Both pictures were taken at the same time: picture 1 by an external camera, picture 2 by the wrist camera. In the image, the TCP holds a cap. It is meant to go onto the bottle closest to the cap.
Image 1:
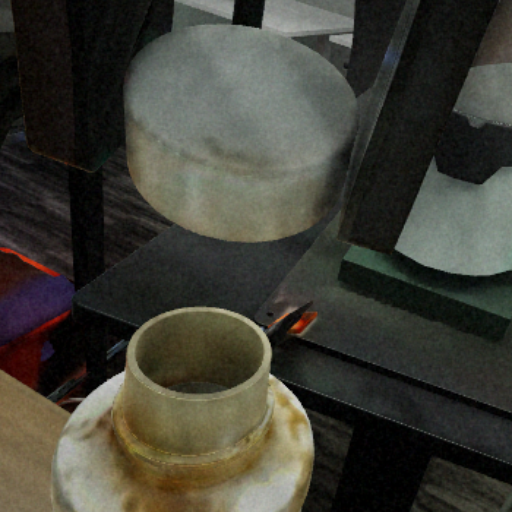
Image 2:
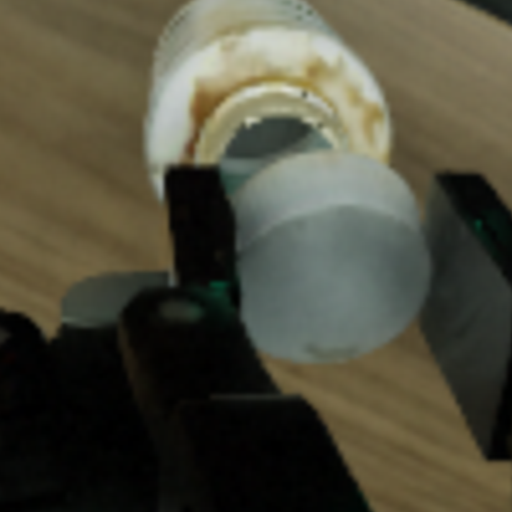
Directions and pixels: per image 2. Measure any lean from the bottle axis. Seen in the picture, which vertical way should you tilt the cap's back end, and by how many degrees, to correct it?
Up, 22°
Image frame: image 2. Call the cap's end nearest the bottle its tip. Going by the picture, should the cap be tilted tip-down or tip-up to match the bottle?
tip-down
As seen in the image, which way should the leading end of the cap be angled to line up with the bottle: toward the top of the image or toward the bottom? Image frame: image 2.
bottom
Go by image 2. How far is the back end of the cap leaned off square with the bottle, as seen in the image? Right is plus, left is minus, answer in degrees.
4°
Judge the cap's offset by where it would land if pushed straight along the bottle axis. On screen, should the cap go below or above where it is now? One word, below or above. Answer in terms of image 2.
below
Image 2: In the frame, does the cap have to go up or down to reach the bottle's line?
It has to go down in the frame.
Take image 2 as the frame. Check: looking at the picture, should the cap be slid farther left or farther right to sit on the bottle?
Farther left
